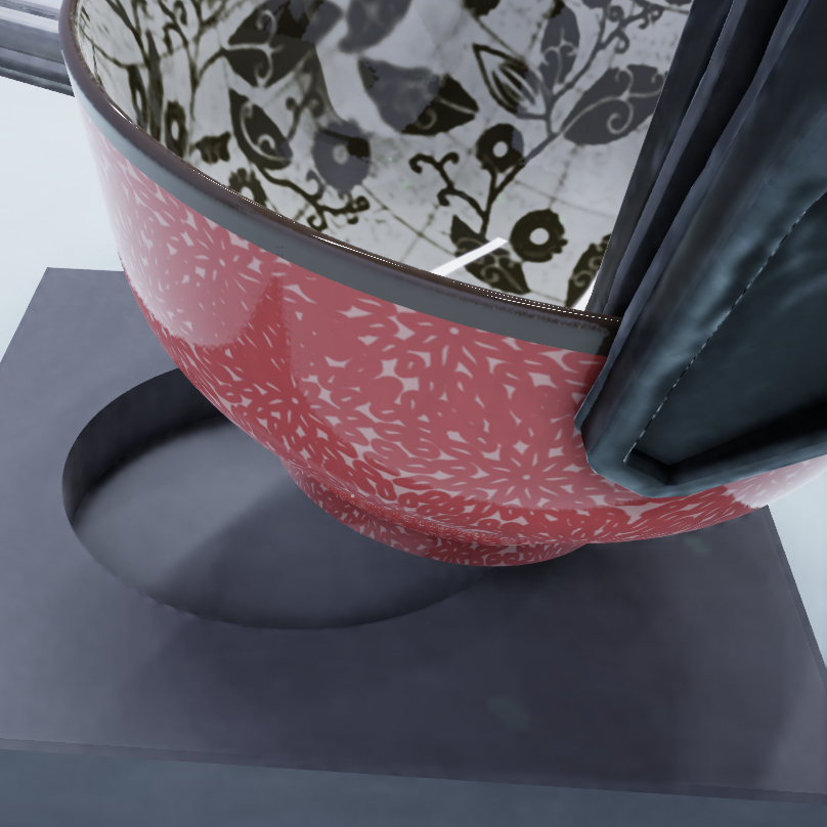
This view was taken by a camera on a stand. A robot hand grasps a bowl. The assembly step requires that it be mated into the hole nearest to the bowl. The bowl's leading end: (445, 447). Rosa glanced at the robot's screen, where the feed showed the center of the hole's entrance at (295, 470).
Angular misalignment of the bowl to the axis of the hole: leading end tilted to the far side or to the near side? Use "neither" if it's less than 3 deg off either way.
neither
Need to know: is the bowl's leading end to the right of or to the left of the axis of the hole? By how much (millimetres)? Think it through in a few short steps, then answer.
Leading end at (445, 447), hole at (295, 470)
Gap along the axis ≈ 10.6 mm
Pushed straight in, it lands at (439, 503)
Its miss has a component of 145.4 px right
Scale that way ≈ 6.4 px/mm
Offset = 145.4 / 6.4 = 22.7 mm
Answer: right, 22.7 mm
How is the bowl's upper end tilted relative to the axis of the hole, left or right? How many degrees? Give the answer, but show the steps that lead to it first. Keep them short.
Leading end at (445, 447)
50 mm back along its center line: (534, 132)
If it were straight, that would be at (480, 121)
The difference has a component of 53.8 px right
At about 8.05 px/mm, that's 53.8 / 8.05 = 6.7 mm
Its upper end leans asin(6.7 / 50) = 8° that way, so its leading end points left
Answer: right, 8 deg
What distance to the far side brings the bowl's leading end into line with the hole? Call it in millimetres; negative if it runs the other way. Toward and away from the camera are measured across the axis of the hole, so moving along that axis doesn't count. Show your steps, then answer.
Leading end at (445, 447), hole at (295, 470)
Gap along the axis ≈ 10.6 mm
Pushed straight in, it lands at (439, 503)
Its miss has a component of 24.3 px to the near side
Scale that way ≈ 3.82 px/mm
Offset = 24.3 / 3.82 = 6.4 mm
Answer: +6.4
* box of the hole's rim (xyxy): [62, 351, 527, 629]
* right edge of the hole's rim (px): (528, 485)
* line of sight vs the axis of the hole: 54 deg
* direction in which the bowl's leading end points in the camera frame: [-0.15, 0.76, 0.63]
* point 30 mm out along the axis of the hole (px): (299, 302)
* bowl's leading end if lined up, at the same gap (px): (297, 415)
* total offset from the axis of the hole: 23.6 mm
